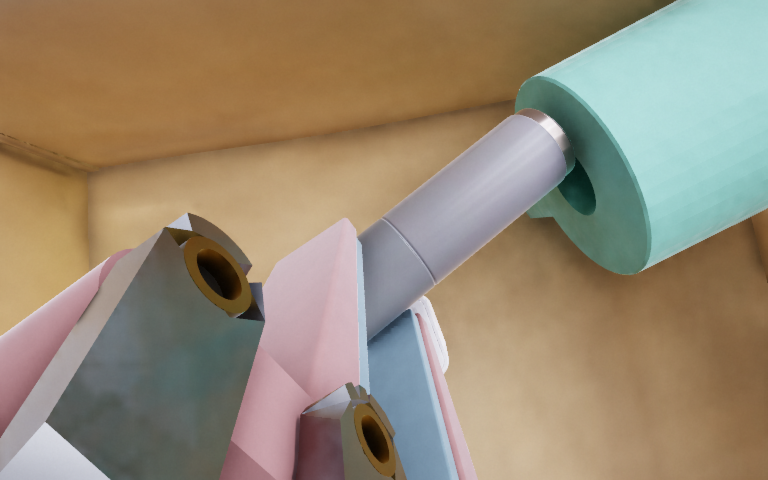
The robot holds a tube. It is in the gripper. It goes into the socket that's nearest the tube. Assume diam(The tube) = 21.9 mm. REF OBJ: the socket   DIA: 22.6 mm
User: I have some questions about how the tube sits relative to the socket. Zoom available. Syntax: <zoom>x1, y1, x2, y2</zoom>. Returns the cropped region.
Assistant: <zoom>240, 0, 700, 460</zoom>
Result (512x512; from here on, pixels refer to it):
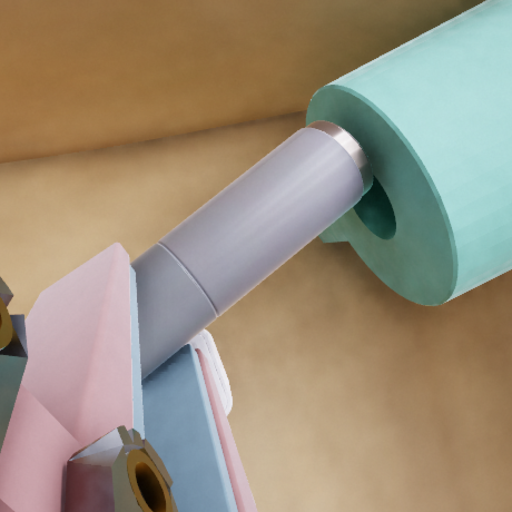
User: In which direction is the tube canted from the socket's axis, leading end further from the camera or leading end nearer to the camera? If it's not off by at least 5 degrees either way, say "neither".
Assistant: Further
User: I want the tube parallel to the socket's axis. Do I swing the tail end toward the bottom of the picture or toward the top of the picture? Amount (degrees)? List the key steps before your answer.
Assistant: Leading end at (338, 157)
50 mm back along its center line: (174, 289)
If it were straight, that would be at (151, 254)
The difference has a component of 42.0 px toward the bottom of the picture
At about 4.29 px/mm, that's 42.0 / 4.29 = 9.8 mm
Its tail end leans asin(9.8 / 50) = 11° that way, so its leading end points toward the top of the picture
So: 11 degrees up
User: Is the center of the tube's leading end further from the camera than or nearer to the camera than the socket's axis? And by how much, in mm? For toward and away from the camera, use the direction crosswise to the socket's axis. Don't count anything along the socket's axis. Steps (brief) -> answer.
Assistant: Leading end at (338, 157), socket at (367, 200)
Gap along the axis ≈ 4.8 mm
Pushed straight in, it lands at (356, 148)
Its miss has a component of 15.0 px nearer to the camera
Scale that way ≈ 1.7 px/mm
Offset = 15.0 / 1.7 = 8.8 mm
So: 8.8 mm nearer
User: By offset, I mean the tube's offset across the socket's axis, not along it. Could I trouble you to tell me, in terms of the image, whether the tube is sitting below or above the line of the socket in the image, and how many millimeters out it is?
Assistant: Above, 12.5 mm
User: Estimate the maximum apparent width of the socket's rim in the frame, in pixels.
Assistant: 90
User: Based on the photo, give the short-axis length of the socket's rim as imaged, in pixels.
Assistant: 36
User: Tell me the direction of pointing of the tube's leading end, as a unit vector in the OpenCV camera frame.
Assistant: [0.78, -0.62, 0.10]
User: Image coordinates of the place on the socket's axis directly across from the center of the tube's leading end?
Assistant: (350, 209)
